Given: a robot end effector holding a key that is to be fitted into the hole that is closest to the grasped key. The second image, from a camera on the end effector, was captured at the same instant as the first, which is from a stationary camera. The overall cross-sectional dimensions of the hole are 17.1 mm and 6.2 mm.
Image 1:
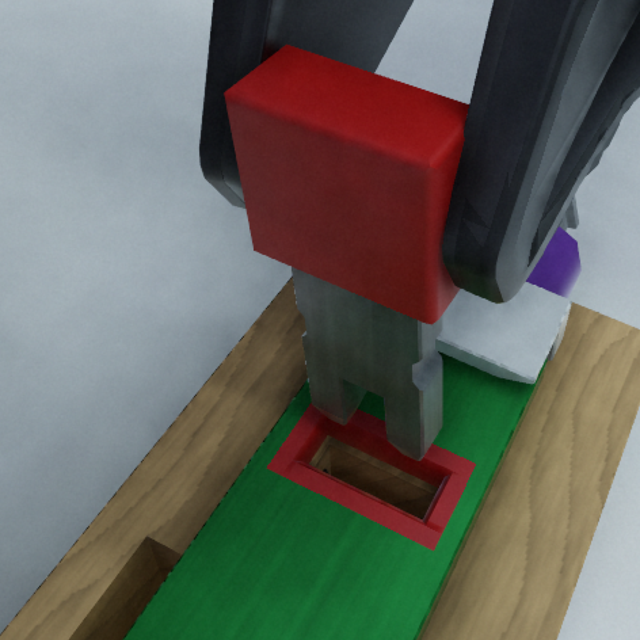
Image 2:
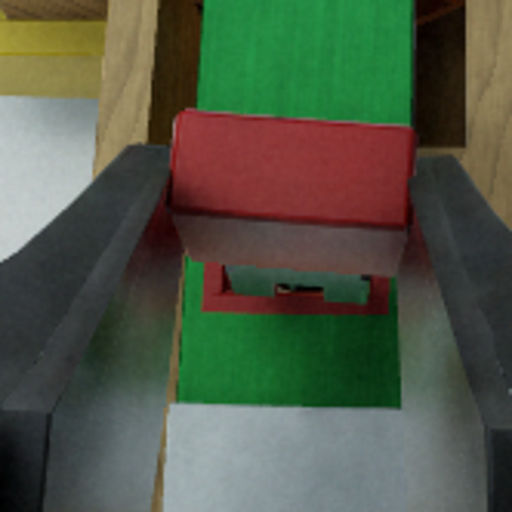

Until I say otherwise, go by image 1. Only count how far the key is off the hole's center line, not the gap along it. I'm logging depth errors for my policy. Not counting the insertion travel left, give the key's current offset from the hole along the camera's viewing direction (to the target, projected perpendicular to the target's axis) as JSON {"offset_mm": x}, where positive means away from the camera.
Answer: {"offset_mm": 3}

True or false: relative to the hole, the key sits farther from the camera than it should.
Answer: True

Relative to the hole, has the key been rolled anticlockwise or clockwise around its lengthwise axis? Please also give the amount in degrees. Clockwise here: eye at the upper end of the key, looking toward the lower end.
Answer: 3° clockwise

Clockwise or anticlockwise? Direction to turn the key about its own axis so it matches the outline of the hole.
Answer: anticlockwise

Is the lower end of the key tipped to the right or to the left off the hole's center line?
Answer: right

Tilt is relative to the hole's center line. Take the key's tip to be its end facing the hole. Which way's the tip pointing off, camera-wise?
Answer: Toward the camera.

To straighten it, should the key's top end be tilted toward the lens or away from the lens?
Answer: Toward the lens, 3 degrees.

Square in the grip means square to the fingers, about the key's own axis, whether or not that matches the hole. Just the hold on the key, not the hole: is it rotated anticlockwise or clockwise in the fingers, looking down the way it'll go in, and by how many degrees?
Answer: Clockwise, 2°
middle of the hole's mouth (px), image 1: [373, 466]
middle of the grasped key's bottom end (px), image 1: [378, 432]
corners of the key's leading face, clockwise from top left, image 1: [337, 399], [434, 445], [421, 467], [322, 419]
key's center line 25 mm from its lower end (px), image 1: [367, 300]
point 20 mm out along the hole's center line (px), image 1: [374, 376]
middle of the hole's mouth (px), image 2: [296, 267]
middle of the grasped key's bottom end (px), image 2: [301, 285]
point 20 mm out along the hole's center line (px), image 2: [279, 224]
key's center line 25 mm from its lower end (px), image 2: [297, 238]
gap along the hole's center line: 3 mm
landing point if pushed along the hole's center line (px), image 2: [303, 290]
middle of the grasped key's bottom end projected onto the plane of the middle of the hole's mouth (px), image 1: [377, 442]
